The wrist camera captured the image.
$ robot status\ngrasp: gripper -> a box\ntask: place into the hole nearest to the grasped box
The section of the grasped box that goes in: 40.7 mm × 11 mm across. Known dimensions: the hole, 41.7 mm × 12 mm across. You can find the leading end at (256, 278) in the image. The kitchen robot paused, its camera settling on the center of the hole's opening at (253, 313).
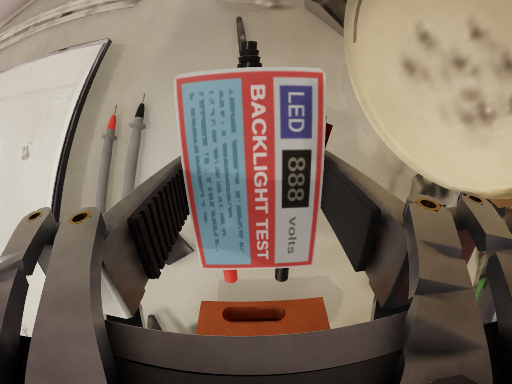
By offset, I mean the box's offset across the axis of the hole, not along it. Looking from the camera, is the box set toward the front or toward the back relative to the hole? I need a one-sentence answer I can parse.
It is set toward the back.

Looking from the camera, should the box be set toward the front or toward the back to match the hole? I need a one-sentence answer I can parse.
It should be set toward the front.

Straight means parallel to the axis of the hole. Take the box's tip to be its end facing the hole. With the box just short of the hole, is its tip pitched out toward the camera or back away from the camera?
Out toward the camera

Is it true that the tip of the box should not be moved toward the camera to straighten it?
Yes

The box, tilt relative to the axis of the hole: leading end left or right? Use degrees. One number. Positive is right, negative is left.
0

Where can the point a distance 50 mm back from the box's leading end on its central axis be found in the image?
(252, 202)

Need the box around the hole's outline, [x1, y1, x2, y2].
[222, 305, 285, 321]

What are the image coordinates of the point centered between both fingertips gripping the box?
(253, 168)

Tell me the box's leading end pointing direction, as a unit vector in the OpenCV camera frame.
[0.03, 0.92, 0.39]

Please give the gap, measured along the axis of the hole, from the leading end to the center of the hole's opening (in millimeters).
28 mm

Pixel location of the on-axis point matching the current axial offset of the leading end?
(252, 290)

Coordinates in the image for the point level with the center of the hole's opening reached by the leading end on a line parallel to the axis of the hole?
(257, 303)

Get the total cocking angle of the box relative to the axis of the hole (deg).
7°
